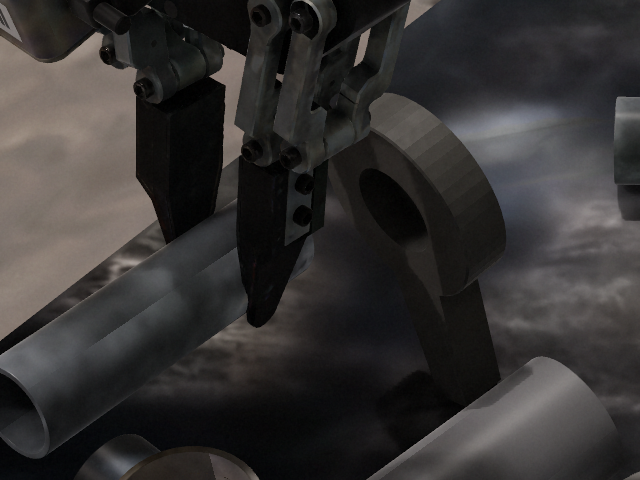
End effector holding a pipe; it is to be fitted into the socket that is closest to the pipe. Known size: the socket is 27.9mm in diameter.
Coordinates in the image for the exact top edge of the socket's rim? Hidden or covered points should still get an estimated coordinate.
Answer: [363, 170]

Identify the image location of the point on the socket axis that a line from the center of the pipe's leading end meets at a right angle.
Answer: [314, 269]

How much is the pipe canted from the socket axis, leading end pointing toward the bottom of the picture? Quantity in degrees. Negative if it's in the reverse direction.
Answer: 1

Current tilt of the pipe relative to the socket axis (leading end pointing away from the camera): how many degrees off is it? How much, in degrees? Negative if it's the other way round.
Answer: 14

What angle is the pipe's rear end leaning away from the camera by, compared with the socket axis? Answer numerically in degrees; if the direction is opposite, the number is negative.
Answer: -14

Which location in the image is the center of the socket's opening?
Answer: [393, 210]

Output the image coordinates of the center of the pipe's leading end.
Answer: [278, 229]

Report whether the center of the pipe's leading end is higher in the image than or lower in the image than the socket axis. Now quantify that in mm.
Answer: 14.8 mm higher

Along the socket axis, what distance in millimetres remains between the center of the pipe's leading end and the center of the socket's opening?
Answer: 29.4 mm

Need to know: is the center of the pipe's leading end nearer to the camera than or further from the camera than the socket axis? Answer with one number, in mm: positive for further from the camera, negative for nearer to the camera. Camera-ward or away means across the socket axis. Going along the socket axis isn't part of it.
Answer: 4.1

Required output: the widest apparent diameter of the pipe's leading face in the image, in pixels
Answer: 97

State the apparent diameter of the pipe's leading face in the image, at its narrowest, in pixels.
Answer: 57

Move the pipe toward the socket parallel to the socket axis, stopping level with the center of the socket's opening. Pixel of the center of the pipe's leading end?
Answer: [356, 171]

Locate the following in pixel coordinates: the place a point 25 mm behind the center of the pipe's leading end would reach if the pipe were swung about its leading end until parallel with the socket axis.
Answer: [208, 280]
